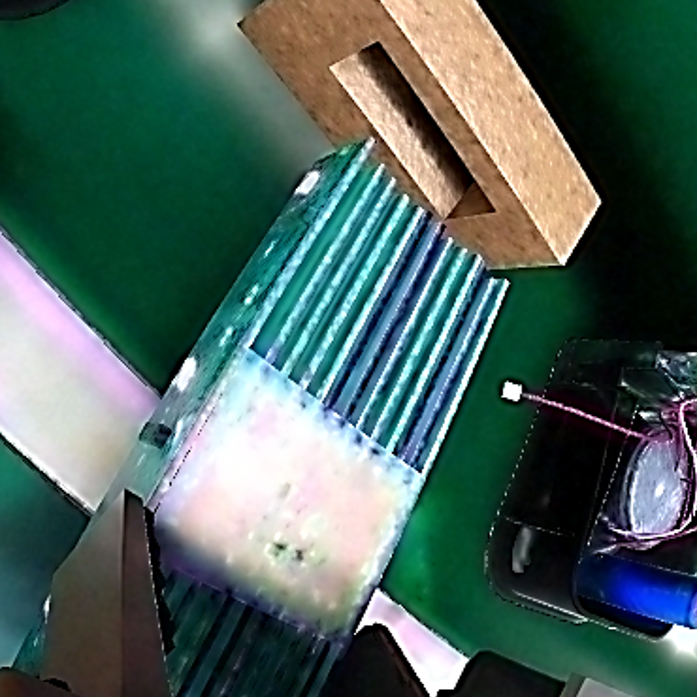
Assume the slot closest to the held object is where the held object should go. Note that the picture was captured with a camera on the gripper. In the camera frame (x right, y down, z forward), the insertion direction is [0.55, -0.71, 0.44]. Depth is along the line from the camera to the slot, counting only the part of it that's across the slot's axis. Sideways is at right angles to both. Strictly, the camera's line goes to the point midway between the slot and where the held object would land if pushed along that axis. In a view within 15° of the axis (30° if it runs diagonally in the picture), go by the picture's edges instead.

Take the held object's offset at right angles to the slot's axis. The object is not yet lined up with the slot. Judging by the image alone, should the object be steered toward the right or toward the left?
Toward the left
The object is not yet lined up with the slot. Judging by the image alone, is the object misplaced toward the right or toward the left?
Toward the right
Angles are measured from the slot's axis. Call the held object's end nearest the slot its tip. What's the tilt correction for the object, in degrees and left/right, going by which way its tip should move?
9° right
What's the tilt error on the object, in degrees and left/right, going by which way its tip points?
9° left
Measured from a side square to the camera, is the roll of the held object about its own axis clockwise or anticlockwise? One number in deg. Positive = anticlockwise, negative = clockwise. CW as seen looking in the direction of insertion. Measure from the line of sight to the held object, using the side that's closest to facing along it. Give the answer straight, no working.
-31
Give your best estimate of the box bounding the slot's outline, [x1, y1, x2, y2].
[328, 40, 499, 220]
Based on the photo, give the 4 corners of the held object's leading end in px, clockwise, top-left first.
(318, 157), (373, 133), (512, 282), (452, 290)
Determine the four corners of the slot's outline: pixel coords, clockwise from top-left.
(328, 67), (378, 40), (499, 211), (443, 220)
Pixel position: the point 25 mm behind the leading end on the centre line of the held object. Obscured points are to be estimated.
(379, 291)
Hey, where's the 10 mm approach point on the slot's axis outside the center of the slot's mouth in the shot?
(395, 158)
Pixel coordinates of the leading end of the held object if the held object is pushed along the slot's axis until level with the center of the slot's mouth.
(456, 172)
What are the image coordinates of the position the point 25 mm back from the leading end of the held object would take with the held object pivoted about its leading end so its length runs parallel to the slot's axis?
(366, 284)
